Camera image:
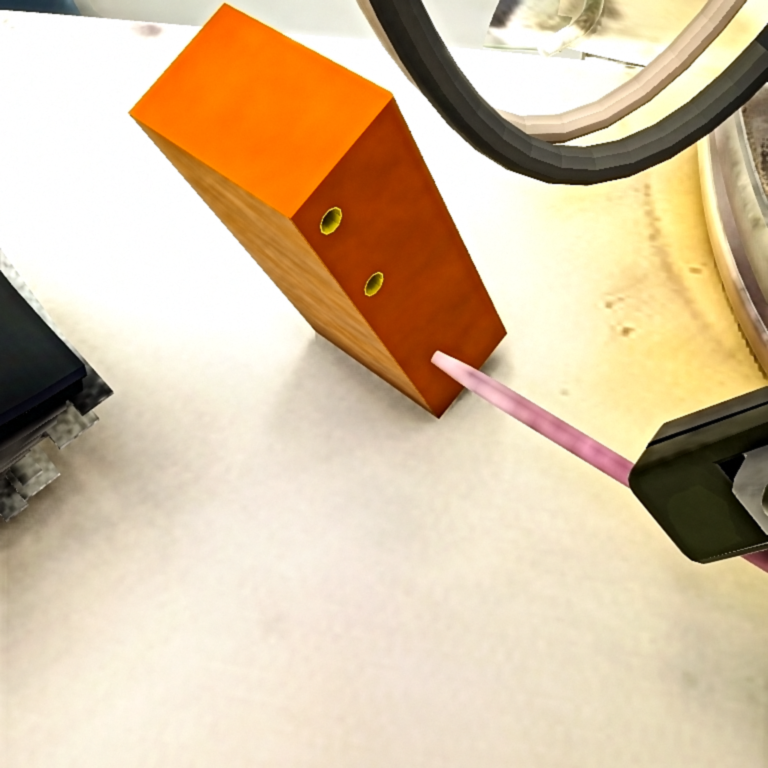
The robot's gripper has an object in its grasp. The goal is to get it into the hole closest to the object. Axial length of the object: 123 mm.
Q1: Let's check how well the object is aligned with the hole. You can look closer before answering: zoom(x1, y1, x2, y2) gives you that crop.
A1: zoom(240, 200, 540, 500)
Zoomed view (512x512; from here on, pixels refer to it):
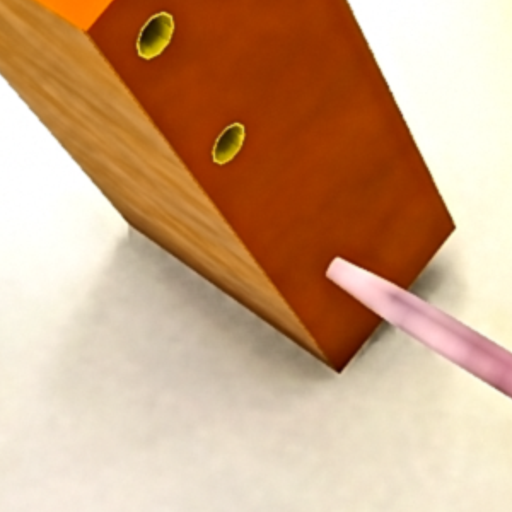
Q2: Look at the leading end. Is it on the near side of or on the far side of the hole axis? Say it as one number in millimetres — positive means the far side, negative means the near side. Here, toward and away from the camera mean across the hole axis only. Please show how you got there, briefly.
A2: Leading end at (332, 266), hole at (228, 143)
Gap along the axis ≈ 21.9 mm
Pushed straight in, it lands at (195, 173)
Its miss has a component of 11.1 px to the near side
Scale that way ≈ 4.36 px/mm
Offset = 11.1 / 4.36 = 2.5 mm
So: -2.5
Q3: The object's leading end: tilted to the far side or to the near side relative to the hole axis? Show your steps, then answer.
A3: If it were straight, the object would be seen about 64° from end-on
It's seen about 74° from end-on
Its back end leans 74 - 64 = 10° to the far side, so its leading end points to the near side
So: Near side
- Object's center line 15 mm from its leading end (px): (443, 334)
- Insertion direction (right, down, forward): [-0.72, -0.51, 0.46]
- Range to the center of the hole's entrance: 21.9 cm
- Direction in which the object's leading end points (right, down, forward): [-0.81, -0.51, 0.29]
